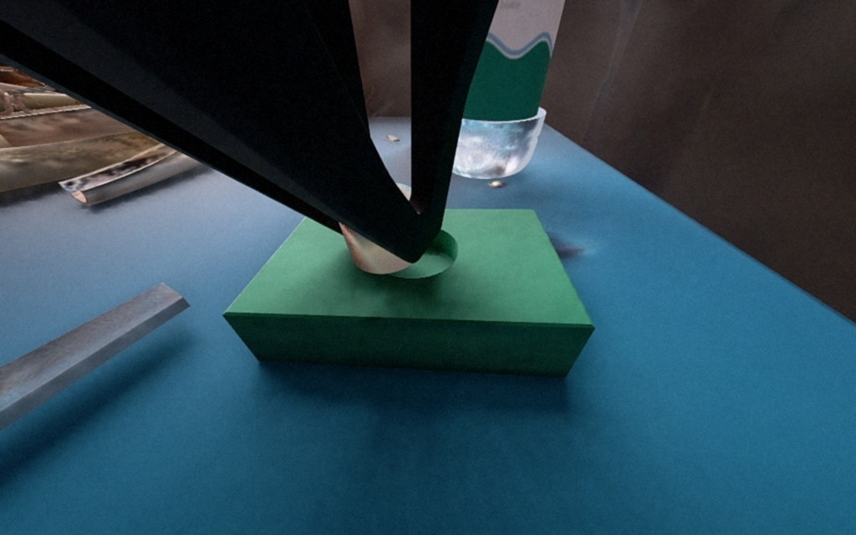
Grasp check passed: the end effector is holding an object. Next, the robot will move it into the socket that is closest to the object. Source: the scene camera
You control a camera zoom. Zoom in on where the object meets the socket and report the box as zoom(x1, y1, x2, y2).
zoom(280, 150, 560, 430)
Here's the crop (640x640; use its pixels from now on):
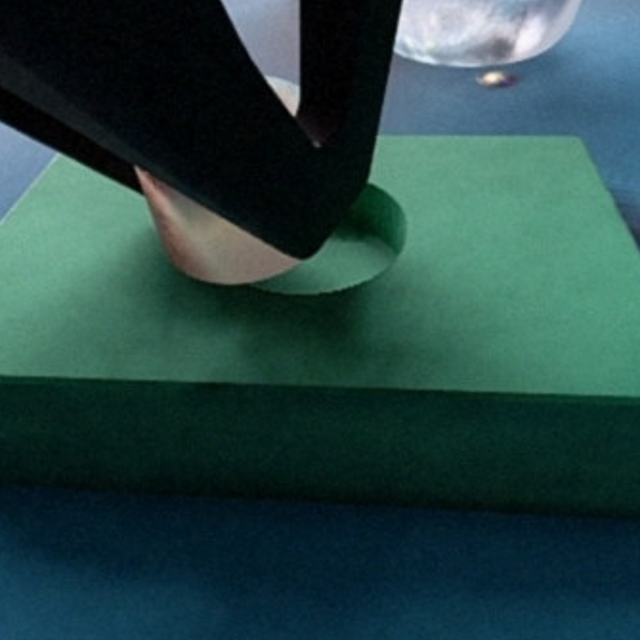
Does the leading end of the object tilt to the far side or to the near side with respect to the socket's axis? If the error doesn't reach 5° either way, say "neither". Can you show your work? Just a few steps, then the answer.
If it were straight, the object would be seen about 55° from end-on
It's seen about 52° from end-on
Its tail end leans 55 - 52 = 3° to the near side, so its leading end points to the far side
So: neither
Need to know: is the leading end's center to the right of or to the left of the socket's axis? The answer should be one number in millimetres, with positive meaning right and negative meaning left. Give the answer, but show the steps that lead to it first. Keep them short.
Leading end at (244, 225), socket at (307, 225)
Gap along the axis ≈ 1.1 mm
Pushed straight in, it lands at (245, 232)
Its miss has a component of 61.8 px left
Scale that way ≈ 7.55 px/mm
Offset = 61.8 / 7.55 = 8.2 mm
So: -8.2
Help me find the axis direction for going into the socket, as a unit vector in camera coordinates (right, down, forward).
[0.03, 0.77, 0.64]
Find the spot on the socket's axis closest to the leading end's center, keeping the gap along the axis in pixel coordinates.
(306, 218)
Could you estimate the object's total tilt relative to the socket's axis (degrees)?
5
